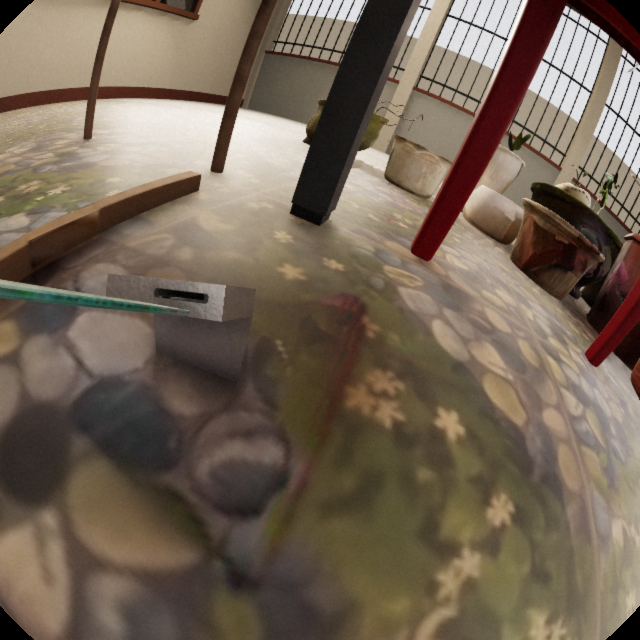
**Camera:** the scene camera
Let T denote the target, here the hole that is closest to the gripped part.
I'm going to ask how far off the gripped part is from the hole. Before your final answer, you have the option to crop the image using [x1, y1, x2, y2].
[50, 220, 250, 420]
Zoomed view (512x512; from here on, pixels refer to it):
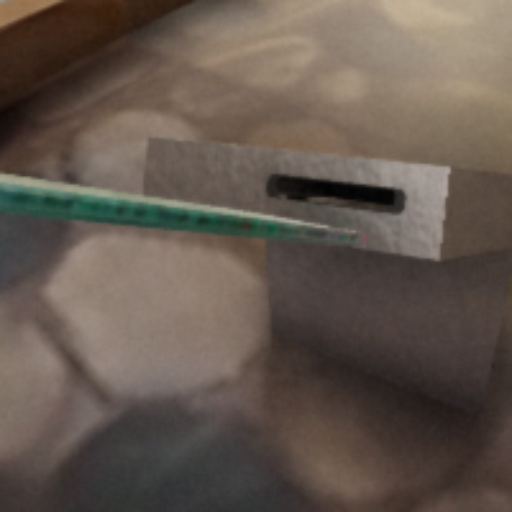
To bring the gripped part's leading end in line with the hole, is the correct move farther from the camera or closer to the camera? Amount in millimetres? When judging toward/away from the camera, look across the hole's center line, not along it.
closer, 1.3 mm
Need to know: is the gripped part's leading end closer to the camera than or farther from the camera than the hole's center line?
farther
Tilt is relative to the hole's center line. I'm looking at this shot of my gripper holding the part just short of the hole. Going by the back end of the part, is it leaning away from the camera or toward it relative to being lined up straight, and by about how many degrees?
Toward the camera, 2°
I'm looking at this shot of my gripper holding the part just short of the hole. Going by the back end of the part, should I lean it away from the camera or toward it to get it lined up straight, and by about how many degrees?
Away from the camera, 2°
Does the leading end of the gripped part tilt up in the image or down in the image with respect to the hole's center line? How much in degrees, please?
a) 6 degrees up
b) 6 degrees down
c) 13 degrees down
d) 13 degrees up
b
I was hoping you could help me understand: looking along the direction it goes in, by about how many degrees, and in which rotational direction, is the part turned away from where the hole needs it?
2° clockwise
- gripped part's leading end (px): (309, 230)
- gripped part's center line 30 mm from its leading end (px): (120, 204)
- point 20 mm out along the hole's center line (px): (221, 191)
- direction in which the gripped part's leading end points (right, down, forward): [0.03, 0.04, 1.00]
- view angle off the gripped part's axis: 31 degrees
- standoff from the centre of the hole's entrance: 3.0 mm
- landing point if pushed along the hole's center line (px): (323, 229)
